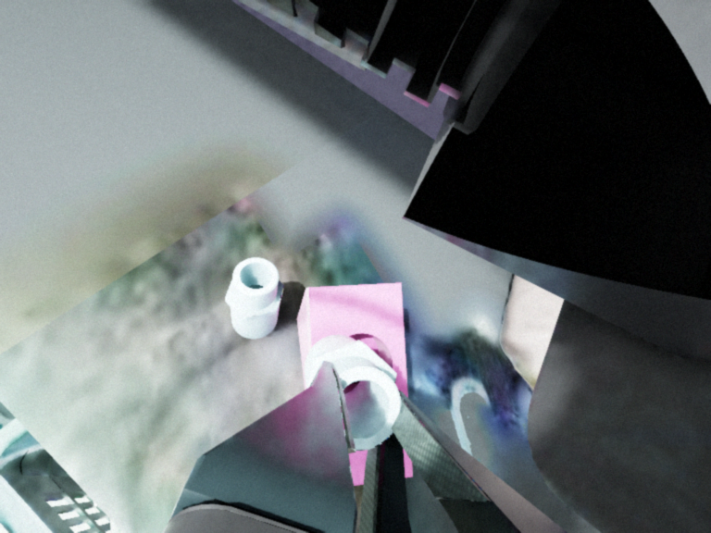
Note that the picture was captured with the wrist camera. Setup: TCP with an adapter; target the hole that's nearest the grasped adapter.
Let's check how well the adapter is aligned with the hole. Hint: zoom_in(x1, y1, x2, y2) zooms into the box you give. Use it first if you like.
zoom_in(220, 270, 420, 470)
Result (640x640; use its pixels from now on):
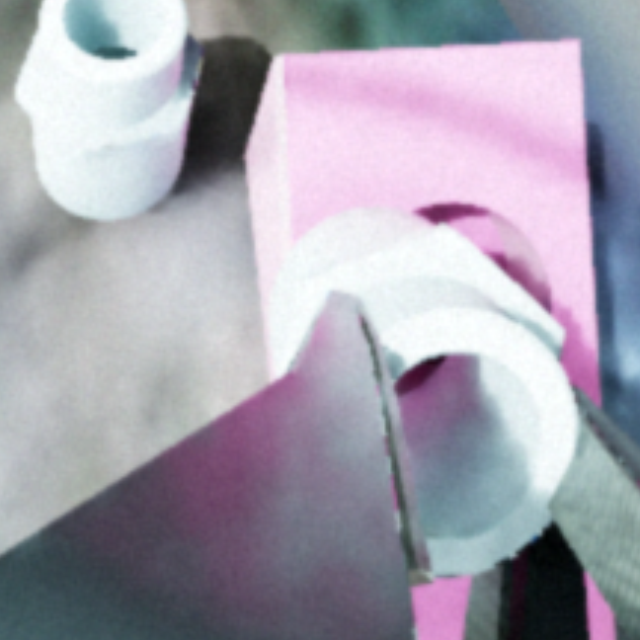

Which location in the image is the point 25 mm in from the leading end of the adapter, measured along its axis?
(399, 352)

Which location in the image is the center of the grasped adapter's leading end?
(373, 311)

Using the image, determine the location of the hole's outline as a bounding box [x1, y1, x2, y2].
[346, 203, 551, 416]

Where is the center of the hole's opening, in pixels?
(450, 308)

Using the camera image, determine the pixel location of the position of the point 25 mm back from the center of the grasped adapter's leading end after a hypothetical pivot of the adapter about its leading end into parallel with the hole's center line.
(397, 353)

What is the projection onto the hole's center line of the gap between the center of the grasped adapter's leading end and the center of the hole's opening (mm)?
2

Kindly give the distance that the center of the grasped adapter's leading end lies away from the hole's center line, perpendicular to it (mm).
12
